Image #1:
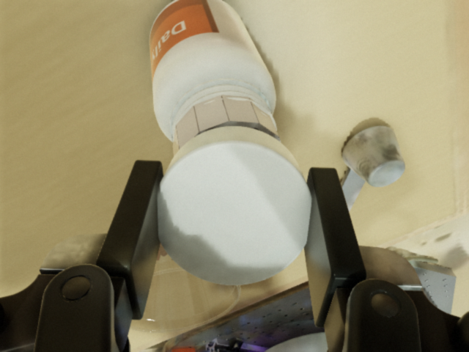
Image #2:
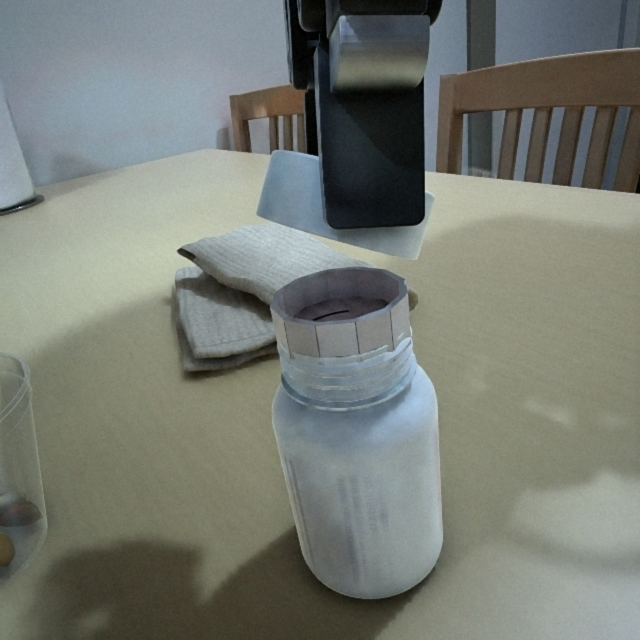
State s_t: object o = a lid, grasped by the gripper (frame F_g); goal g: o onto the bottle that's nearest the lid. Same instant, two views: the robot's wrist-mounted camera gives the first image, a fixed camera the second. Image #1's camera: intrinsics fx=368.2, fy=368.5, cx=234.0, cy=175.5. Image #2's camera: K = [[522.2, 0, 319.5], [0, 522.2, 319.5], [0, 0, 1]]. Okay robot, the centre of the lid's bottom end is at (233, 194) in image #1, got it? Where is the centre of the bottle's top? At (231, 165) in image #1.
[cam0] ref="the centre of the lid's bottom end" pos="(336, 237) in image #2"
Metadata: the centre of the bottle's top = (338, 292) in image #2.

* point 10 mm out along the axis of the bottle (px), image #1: (236, 186)
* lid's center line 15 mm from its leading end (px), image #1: (233, 216)
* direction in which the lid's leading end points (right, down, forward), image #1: [0.01, -0.35, 0.94]
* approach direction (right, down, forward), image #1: [-0.19, -0.70, 0.69]
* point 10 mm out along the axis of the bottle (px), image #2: (333, 258)
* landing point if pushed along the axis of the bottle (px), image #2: (343, 288)
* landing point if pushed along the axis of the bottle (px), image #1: (225, 162)
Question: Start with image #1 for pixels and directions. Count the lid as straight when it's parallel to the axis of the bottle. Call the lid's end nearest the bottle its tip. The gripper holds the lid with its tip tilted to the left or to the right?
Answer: The tip is tilted to the right.
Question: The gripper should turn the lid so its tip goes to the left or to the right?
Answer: So the tip goes to the left.
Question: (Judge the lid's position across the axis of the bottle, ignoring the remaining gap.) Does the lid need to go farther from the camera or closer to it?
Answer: Farther from the camera, by 2.1 mm.
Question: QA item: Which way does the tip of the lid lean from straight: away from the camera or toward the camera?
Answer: The tip leans 27.1° away from the camera.
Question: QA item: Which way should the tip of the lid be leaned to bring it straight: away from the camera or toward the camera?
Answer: The tip should be leaned 27.1° toward the camera.
